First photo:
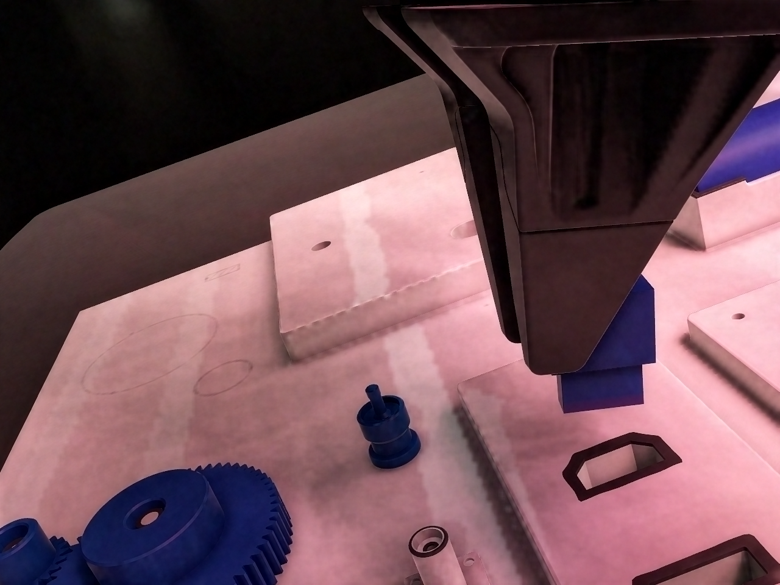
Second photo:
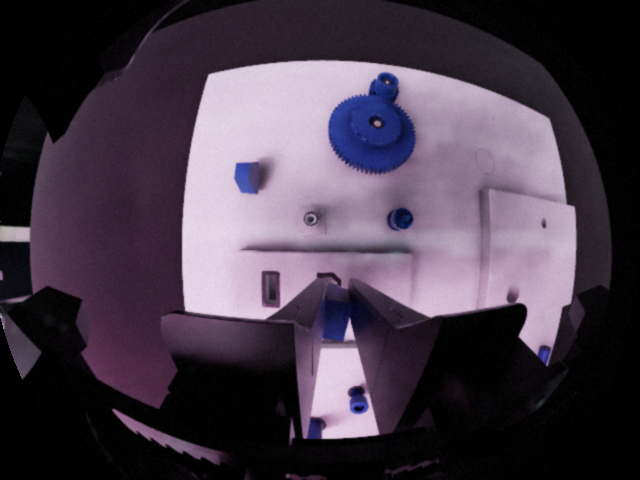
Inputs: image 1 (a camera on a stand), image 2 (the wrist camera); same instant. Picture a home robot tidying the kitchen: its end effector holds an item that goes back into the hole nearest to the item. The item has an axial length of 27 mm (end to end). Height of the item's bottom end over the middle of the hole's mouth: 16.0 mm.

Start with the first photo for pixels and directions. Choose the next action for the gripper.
Tilt the item's back end 10 degrees left and 5 degrees toward the camera, pivoting on its leading end. Move the item 1.6 mm toward the camera. Then guide it straight in.
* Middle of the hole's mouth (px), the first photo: [616, 461]
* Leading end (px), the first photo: [599, 399]
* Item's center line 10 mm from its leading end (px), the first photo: [597, 358]
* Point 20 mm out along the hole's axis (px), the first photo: [597, 388]
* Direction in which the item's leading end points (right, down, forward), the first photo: [0.14, 0.93, 0.35]
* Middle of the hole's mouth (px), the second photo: [328, 291]
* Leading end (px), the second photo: [331, 297]
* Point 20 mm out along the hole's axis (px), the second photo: [329, 298]
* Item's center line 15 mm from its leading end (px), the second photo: [333, 309]
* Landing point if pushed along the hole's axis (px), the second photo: [331, 291]
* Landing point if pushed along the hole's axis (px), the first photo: [614, 457]
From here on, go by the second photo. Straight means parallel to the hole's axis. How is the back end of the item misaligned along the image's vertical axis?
Tilted down
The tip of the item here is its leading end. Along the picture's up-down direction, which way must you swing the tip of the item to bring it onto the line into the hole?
Downward
